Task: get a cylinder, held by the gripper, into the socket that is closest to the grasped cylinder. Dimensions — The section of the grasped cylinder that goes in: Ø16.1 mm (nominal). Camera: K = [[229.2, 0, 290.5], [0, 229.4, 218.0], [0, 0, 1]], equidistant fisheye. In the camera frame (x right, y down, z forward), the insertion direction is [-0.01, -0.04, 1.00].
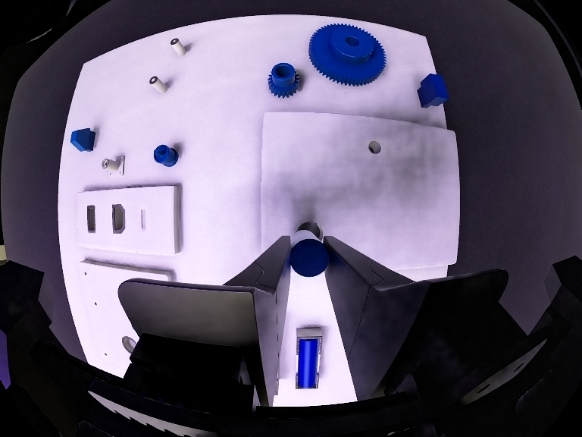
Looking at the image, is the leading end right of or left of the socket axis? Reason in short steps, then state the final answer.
Leading end at (303, 242), socket at (309, 235)
Gap along the axis ≈ 3.2 mm
Pushed straight in, it lands at (303, 242)
Its miss has a component of 6.2 px left
Scale that way ≈ 1.58 px/mm
Offset = 6.2 / 1.58 = 3.9 mm
Answer: Left
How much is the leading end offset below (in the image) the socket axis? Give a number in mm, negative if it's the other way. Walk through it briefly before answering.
Leading end at (303, 242), socket at (309, 235)
Gap along the axis ≈ 3.2 mm
Pushed straight in, it lands at (303, 242)
Its miss has a component of 6.9 px down in the image
Scale that way ≈ 1.57 px/mm
Offset = 6.9 / 1.57 = 4.4 mm
Answer: 4.4
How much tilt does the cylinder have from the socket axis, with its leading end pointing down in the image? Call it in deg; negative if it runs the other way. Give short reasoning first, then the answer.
Leading end at (303, 242)
30 mm back along its center line: (306, 250)
If it were straight, that would be at (307, 252)
The difference has a component of 1.2 px up in the image
At about 2.01 px/mm, that's 1.2 / 2.01 = 0.6 mm
Its back end leans asin(0.6 / 30) = 1° that way, so its leading end points down in the image
Answer: 1
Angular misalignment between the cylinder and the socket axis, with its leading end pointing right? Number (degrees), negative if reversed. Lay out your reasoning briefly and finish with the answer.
Leading end at (303, 242)
30 mm back along its center line: (306, 250)
If it were straight, that would be at (307, 252)
The difference has a component of 0.7 px left
At about 2.05 px/mm, that's 0.7 / 2.05 = 0.3 mm
Its back end leans asin(0.3 / 30) = 1° that way, so its leading end points right
Answer: 1
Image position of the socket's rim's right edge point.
(323, 235)
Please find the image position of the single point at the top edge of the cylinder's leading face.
(303, 229)
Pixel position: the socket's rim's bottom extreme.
(309, 248)
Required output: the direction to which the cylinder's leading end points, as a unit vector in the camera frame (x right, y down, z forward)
[0.01, -0.02, 1.00]
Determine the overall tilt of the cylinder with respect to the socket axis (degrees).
1°
